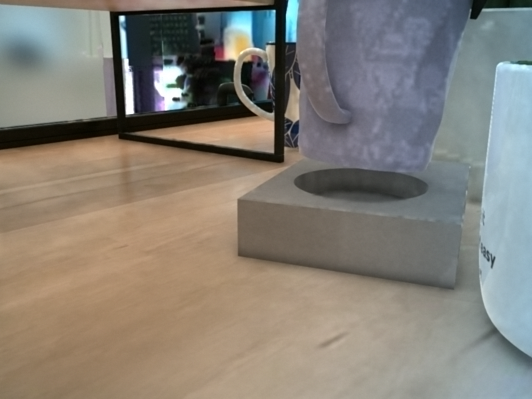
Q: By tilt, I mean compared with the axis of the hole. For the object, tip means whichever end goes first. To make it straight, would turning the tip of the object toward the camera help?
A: No
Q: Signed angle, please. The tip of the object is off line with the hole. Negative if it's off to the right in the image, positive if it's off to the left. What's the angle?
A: 5°
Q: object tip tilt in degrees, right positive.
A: -5
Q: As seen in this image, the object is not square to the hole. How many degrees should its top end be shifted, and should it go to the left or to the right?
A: 5 degrees, to the left
